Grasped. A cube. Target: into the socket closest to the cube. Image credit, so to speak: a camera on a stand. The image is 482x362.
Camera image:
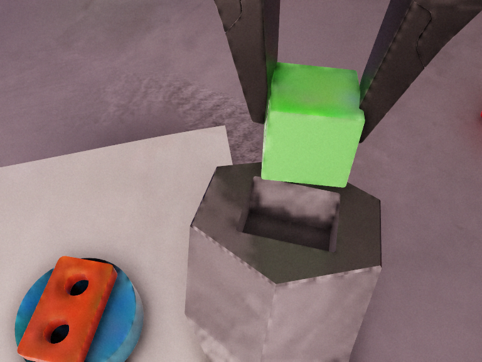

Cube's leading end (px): (302, 156)
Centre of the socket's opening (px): (291, 211)
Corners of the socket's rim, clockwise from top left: (253, 175), (340, 193), (335, 252), (235, 231)
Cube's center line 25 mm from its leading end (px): (315, 94)
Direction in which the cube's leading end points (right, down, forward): [-0.07, 0.72, 0.69]
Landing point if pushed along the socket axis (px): (298, 176)

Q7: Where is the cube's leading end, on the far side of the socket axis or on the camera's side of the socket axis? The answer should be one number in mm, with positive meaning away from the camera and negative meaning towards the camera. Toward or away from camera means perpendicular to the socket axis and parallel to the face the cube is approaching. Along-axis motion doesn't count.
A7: 19.6

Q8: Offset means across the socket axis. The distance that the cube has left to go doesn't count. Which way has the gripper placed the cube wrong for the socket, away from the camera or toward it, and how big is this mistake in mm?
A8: Away from the camera, 19.6 mm.

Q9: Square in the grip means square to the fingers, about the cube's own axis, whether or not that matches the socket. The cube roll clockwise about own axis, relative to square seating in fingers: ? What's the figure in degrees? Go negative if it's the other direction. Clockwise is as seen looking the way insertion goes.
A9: -8

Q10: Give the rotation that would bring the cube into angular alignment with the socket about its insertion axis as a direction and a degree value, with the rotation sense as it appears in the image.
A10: clockwise 8 deg

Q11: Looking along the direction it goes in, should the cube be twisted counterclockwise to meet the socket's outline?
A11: No.

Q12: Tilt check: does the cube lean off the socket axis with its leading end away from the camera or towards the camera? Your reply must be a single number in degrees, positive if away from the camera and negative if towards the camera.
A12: 8

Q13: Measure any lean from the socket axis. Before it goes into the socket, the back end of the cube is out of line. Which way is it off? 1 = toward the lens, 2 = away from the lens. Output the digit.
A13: 1

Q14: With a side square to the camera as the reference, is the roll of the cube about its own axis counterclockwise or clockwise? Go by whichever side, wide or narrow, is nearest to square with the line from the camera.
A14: Counterclockwise
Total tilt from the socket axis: 8°
